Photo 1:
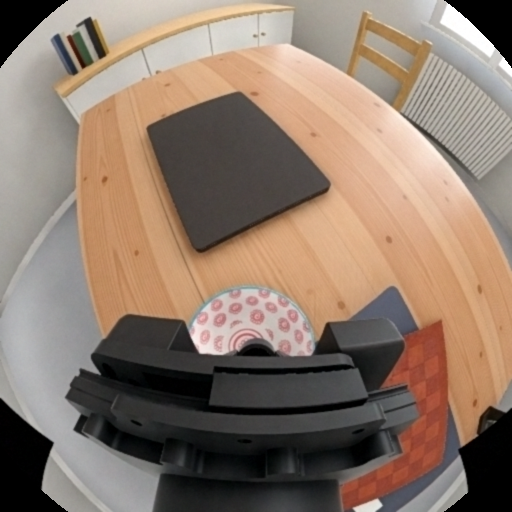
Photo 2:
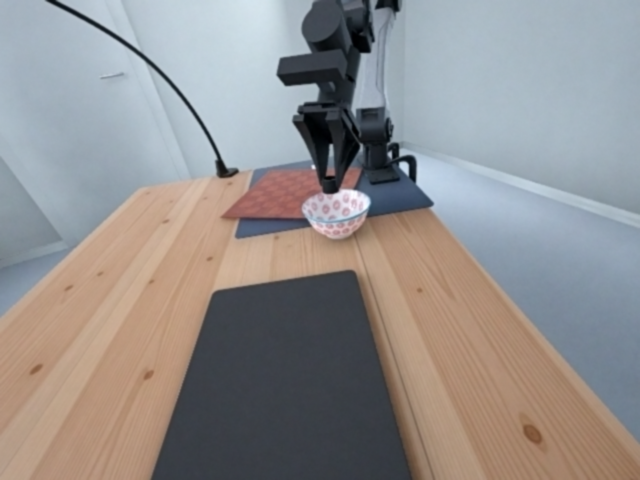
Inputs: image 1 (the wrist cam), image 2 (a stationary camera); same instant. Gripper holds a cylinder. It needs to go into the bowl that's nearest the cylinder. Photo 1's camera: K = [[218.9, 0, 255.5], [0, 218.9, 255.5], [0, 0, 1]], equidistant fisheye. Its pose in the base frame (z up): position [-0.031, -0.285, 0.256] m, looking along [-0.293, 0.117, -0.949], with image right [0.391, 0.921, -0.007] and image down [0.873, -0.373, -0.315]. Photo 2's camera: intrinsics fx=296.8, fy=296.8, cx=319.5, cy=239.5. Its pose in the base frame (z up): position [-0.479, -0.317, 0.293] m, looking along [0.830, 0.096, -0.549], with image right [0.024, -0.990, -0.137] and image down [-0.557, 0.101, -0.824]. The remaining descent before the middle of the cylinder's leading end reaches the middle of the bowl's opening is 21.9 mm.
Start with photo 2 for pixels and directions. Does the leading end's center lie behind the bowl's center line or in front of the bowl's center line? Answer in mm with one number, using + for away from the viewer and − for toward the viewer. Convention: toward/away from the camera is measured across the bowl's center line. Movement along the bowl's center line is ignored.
+3.5
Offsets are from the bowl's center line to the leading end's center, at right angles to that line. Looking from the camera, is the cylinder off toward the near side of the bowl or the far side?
Far side
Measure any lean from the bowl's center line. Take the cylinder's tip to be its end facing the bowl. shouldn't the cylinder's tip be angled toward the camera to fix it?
no
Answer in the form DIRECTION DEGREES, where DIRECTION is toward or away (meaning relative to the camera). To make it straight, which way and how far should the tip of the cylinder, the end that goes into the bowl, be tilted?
away 6
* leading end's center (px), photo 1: (256, 355)
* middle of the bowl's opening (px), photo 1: (248, 351)
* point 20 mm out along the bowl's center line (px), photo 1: (247, 354)
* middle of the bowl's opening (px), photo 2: (336, 203)
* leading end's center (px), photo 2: (330, 191)
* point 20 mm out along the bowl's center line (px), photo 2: (334, 193)
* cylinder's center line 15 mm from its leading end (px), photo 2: (330, 183)
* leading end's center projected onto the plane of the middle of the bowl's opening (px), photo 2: (332, 203)
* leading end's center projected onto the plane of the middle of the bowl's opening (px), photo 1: (257, 351)
